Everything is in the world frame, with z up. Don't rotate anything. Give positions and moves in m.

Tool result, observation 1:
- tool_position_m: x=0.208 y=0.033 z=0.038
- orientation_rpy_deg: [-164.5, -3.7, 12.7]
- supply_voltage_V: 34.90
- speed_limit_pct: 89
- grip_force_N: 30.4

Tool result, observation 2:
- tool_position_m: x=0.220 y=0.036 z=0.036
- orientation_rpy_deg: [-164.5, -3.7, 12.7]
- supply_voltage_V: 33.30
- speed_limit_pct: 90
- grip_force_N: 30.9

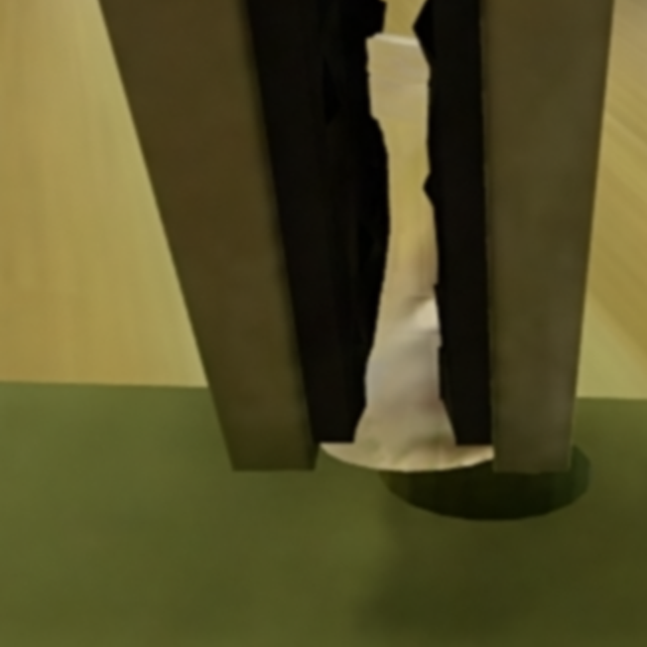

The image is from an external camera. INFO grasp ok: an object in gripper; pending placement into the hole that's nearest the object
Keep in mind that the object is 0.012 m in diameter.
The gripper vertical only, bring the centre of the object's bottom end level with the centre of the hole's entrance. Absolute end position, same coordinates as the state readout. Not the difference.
x=0.220 y=0.036 z=0.031
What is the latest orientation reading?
[-164.5, -3.7, 12.7]
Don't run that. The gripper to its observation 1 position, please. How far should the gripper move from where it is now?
x=-0.012 y=-0.003 z=0.002
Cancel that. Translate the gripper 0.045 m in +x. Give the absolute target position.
x=0.265 y=0.036 z=0.036
